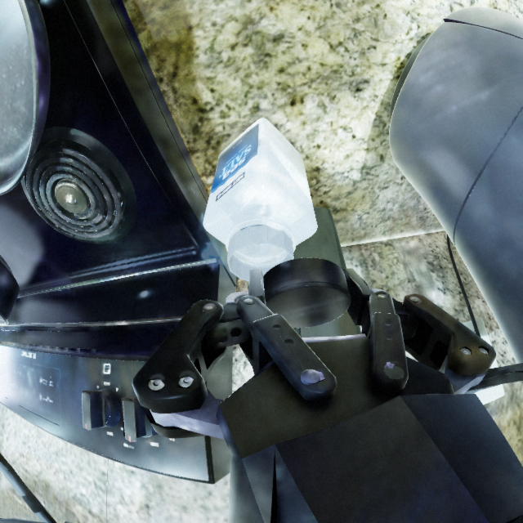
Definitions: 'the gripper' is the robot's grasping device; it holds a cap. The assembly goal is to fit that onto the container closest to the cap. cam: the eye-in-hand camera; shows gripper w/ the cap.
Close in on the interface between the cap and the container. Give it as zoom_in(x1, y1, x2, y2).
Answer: zoom_in(140, 120, 430, 410)
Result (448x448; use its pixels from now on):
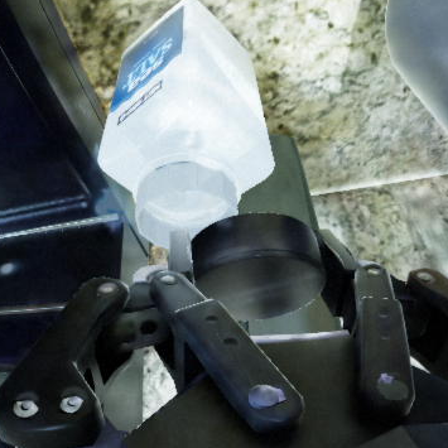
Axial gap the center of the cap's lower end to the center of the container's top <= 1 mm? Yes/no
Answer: no
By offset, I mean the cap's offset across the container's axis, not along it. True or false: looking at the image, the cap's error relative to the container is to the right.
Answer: True
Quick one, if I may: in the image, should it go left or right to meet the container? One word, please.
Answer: left
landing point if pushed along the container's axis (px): (246,205)
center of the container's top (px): (187,223)
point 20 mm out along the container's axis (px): (187,258)
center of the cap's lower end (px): (252,253)
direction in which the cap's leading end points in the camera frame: [-0.01, -0.79, 0.61]
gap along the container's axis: 25.5 mm
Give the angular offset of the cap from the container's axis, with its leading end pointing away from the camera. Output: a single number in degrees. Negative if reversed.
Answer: 0
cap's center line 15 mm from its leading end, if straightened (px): (256,285)
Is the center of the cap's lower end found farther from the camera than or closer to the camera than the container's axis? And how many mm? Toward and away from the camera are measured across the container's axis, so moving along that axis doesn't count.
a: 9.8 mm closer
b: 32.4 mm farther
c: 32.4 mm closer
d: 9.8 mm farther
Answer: a
